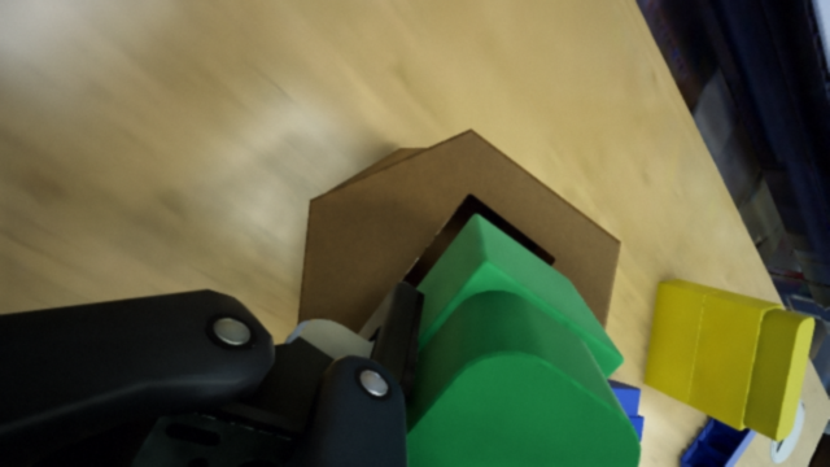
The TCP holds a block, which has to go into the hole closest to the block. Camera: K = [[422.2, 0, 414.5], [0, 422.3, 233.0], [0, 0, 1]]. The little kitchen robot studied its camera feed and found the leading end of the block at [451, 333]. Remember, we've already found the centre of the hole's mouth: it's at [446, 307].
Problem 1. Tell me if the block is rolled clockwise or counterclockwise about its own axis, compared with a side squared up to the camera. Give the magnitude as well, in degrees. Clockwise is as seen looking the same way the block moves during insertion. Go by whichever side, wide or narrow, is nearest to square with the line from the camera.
Clockwise, 35.0°
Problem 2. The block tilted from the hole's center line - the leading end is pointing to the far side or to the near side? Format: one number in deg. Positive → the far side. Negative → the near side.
-9.3
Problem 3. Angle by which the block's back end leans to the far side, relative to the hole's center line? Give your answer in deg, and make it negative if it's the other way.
9.3
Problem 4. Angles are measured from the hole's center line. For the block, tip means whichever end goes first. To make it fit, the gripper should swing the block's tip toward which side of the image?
Right
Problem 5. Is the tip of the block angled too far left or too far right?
Too far left
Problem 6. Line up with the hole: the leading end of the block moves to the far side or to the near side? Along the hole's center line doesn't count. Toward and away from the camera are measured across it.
Near side
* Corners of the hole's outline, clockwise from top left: [469, 192], [556, 259], [424, 416], [345, 351]
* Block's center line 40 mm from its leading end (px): [448, 438]
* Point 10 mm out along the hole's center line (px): [443, 316]
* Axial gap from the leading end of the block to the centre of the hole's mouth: 12.7 mm
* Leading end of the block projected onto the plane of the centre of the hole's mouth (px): [453, 320]
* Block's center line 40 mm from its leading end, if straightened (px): [439, 404]
